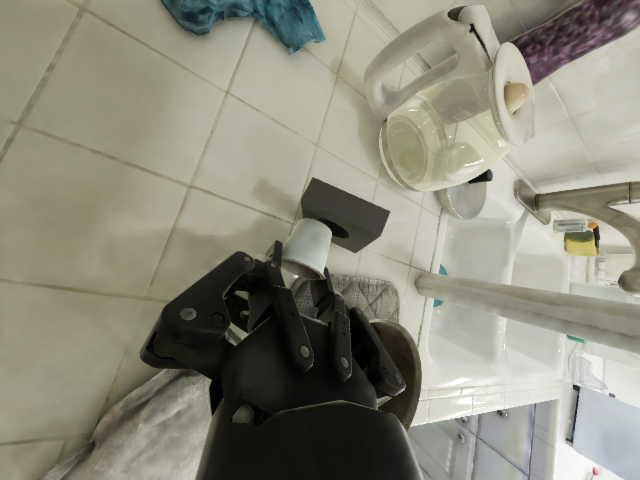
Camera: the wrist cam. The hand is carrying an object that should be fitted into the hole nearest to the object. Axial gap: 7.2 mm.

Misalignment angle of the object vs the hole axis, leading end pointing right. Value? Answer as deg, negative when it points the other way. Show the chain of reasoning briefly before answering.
Leading end at (315, 228)
30 mm back along its center line: (304, 255)
If it were straight, that would be at (301, 255)
The difference has a component of 2.4 px right
At about 1.06 px/mm, that's 2.4 / 1.06 = 2.3 mm
Its tail end leans asin(2.3 / 30) = 4° that way, so its leading end points left
Answer: -4

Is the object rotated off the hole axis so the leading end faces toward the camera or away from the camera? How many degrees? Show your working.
If it were straight, the object would be seen about 75° from end-on
It's seen about 63° from end-on
Its tail end leans 75 - 63 = 12° toward the camera, so its leading end points away from the camera
Answer: Away, 12°

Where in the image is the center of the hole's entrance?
(330, 228)

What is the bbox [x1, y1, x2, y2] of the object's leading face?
[298, 217, 332, 238]

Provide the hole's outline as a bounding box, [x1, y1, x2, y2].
[312, 217, 349, 238]

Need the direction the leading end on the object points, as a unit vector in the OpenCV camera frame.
[0.32, -0.85, 0.42]

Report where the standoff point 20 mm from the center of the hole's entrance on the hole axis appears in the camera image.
(322, 246)

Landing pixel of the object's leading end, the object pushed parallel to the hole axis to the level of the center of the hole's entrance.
(318, 222)
